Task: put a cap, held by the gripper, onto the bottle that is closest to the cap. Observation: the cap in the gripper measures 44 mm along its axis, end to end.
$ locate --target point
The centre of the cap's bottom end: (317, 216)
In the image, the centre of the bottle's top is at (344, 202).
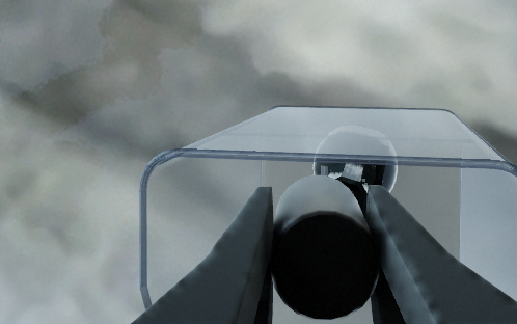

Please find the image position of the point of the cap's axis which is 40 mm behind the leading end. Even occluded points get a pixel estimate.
(324, 260)
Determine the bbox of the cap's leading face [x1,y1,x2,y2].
[276, 174, 359, 259]
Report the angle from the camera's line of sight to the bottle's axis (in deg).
15.3 degrees
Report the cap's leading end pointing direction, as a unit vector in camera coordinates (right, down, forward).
[0.01, 0.06, 1.00]
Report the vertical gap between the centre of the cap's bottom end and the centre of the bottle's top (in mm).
32 mm
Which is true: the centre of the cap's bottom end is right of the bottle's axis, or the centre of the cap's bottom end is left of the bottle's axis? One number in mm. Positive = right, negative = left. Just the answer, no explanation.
-4
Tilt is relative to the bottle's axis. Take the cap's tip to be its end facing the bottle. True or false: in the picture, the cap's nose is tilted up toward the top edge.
False
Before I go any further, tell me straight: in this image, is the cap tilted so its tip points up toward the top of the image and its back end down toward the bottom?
No
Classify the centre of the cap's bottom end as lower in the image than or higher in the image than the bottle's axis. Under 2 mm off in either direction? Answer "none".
Higher
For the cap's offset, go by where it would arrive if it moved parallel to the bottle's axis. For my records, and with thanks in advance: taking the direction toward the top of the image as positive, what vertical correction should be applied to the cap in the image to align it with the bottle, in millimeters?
-5 mm
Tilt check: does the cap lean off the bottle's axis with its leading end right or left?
Left
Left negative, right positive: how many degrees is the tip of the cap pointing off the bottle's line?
-8.9°
